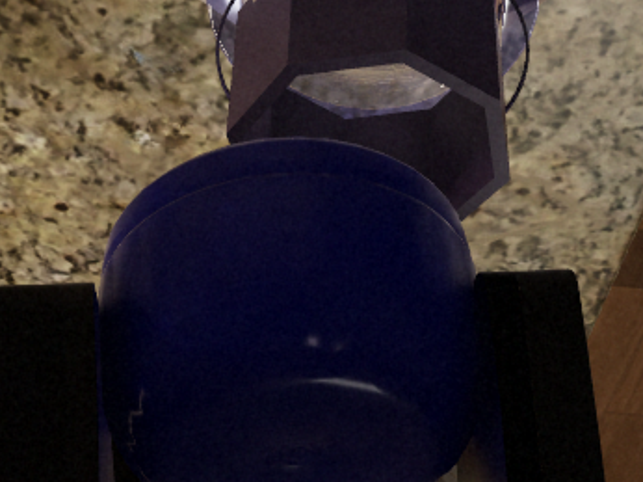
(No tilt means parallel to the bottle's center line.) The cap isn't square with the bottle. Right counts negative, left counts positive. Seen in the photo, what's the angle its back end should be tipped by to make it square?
5.6°
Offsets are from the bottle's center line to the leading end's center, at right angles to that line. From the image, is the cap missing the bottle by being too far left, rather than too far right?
Yes
